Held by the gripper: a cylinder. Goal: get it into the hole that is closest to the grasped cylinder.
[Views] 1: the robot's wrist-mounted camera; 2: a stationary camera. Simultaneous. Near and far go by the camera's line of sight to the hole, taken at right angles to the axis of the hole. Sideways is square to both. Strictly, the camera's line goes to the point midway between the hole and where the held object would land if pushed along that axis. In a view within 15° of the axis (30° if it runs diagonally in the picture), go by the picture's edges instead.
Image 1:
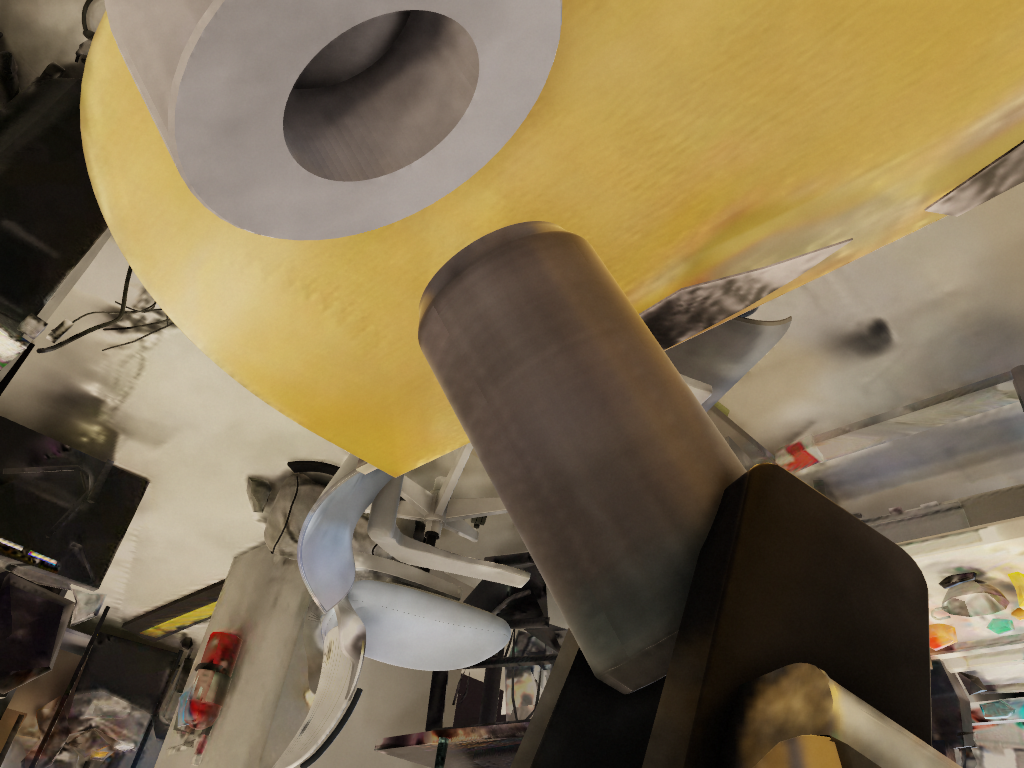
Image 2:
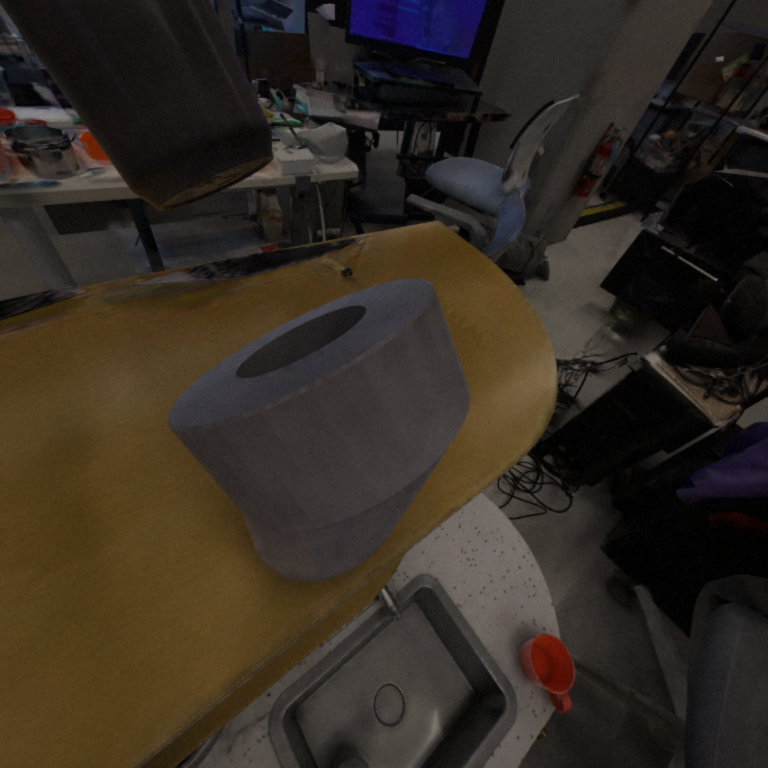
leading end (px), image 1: (495, 281)
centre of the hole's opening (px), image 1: (385, 105)
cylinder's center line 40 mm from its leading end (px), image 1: (647, 532)
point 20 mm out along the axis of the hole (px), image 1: (448, 205)
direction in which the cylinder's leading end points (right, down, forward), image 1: [-0.47, -0.81, 0.37]
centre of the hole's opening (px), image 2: (301, 338)
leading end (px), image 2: (217, 184)
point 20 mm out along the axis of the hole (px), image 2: (252, 251)
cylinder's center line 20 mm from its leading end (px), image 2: (141, 52)
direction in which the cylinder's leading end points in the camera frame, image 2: [0.38, 0.78, 0.50]
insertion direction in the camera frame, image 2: [0.39, 0.82, 0.42]
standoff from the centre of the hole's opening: 33 mm
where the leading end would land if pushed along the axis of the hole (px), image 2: (302, 335)
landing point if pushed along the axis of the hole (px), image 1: (391, 112)
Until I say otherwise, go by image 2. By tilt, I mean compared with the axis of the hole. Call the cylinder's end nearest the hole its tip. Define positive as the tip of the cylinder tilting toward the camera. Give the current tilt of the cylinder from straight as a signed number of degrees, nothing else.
-5.4
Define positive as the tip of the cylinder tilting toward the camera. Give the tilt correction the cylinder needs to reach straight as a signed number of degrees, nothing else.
5.4
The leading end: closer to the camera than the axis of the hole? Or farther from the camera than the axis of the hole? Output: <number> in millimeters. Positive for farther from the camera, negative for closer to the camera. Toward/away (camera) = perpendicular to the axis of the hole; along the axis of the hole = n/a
2
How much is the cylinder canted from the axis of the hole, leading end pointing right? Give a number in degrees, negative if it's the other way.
1.0
